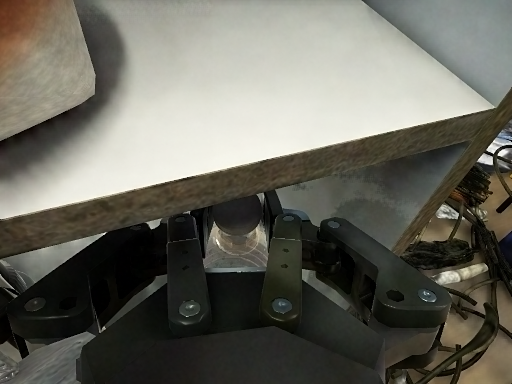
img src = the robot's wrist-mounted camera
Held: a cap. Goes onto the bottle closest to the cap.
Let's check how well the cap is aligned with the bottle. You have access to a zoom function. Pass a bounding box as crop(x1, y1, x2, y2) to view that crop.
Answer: crop(200, 170, 300, 270)
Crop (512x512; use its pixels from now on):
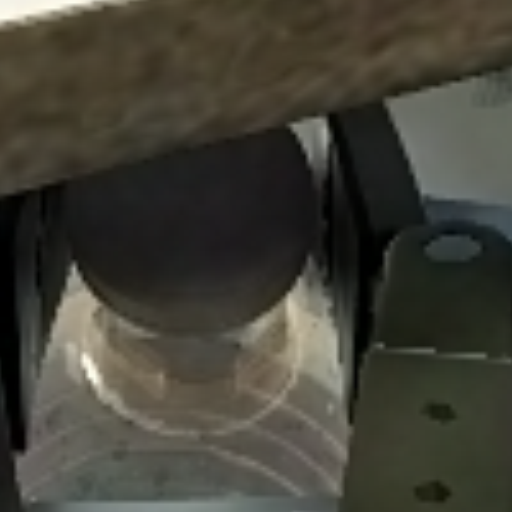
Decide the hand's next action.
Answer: Swing the cap's tail end 2.9° to the right and 14.0° away from the viewer, pivoting on its leading end. Move the cap 0.003 m toward the viewer. Then guide it straight on.
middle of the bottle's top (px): (196, 294)
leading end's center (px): (191, 222)
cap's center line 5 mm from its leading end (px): (190, 204)
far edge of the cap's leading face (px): (199, 112)
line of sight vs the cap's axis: 22.3°
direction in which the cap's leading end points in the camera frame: [-0.03, 0.43, 0.90]
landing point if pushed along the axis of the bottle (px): (187, 274)
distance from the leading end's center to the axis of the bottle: 0.003 m
